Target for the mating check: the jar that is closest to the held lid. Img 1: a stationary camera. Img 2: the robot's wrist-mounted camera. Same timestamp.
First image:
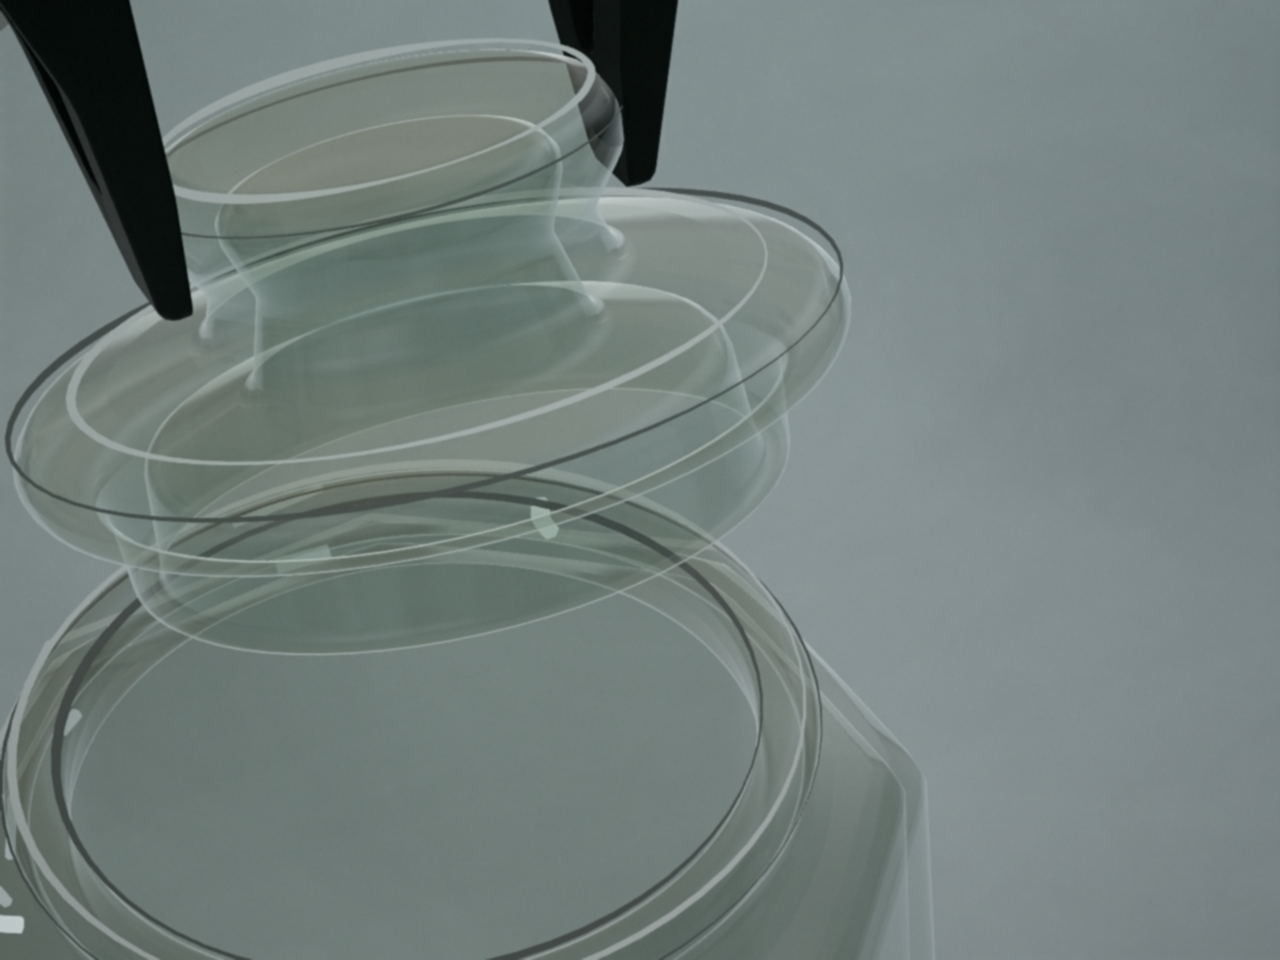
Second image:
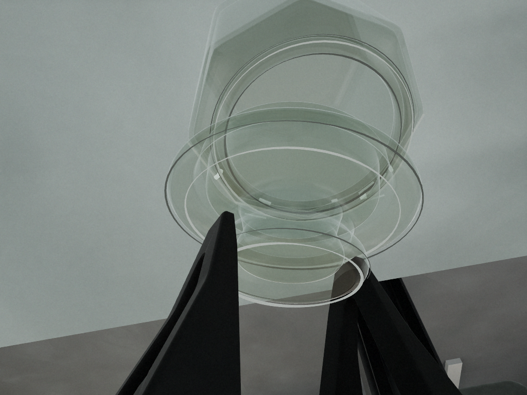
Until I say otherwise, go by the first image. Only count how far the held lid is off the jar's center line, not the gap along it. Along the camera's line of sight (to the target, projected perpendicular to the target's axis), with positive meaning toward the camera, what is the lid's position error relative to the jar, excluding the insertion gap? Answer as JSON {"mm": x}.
{"mm": -9.0}
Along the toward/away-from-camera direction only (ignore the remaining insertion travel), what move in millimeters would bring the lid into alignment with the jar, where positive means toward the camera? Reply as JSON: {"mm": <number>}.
{"mm": 9.0}
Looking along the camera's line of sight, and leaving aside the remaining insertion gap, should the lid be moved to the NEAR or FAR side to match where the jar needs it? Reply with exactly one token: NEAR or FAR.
NEAR
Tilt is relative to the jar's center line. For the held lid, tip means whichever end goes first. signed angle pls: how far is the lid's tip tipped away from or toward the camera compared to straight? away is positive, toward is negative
-19°
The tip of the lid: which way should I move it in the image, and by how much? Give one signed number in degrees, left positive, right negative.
6°
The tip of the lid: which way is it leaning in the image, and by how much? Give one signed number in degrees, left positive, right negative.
-6°
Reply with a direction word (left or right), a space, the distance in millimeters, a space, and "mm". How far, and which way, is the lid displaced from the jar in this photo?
right 8.8 mm
